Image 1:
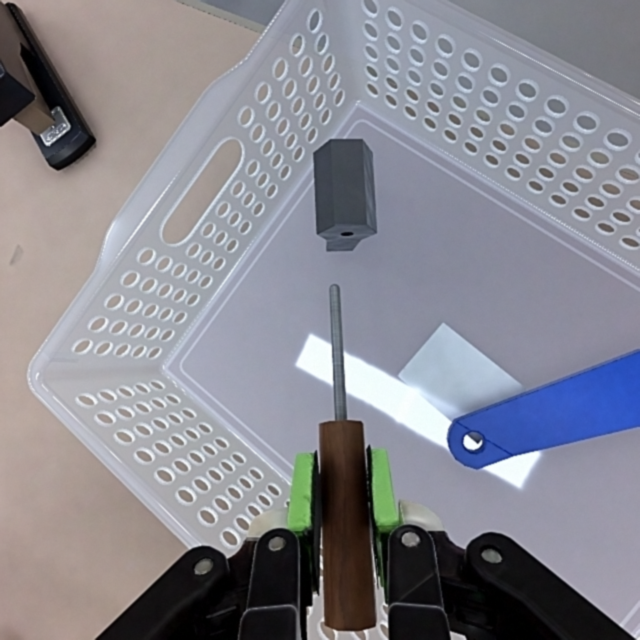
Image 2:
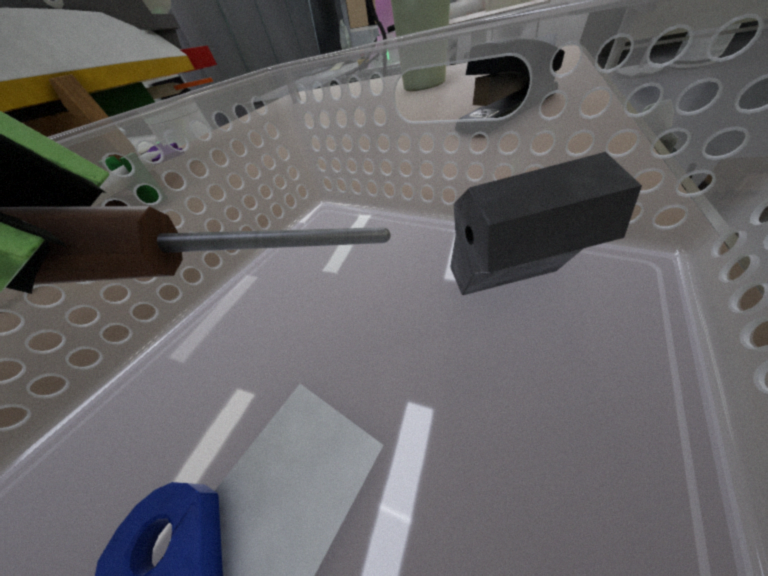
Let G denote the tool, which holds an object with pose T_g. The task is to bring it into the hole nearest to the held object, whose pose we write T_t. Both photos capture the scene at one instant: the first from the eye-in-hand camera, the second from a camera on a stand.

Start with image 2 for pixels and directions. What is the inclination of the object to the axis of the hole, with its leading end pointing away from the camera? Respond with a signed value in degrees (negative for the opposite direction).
+13

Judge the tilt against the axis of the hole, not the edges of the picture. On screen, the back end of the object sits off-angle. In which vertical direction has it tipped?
Up

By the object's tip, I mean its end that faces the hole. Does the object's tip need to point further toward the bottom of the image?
No

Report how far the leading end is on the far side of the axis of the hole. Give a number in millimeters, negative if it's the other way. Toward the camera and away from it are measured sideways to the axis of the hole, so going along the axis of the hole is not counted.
+3.5

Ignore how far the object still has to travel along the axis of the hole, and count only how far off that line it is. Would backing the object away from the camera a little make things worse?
Yes

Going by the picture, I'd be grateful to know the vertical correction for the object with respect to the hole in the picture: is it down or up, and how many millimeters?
Down, 6.3 mm

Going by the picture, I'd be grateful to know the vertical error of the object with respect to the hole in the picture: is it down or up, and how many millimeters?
Up, 6.3 mm
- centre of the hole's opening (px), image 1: (347, 234)
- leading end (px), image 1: (334, 284)
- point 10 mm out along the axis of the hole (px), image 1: (348, 255)
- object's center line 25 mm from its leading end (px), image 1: (336, 335)
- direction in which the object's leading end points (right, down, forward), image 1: [-0.03, -0.92, 0.38]
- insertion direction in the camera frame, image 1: [-0.04, -0.99, 0.10]
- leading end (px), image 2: (390, 235)
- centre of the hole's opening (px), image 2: (469, 235)
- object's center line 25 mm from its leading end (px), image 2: (309, 237)
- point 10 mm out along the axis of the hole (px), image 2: (438, 243)
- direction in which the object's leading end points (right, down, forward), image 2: [0.97, -0.09, 0.23]
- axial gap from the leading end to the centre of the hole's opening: 23.7 mm
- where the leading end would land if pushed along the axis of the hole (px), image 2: (461, 216)
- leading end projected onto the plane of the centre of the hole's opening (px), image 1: (332, 233)

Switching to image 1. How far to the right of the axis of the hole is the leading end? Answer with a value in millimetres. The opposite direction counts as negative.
-6.9

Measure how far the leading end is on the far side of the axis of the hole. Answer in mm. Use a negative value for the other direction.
-1.9
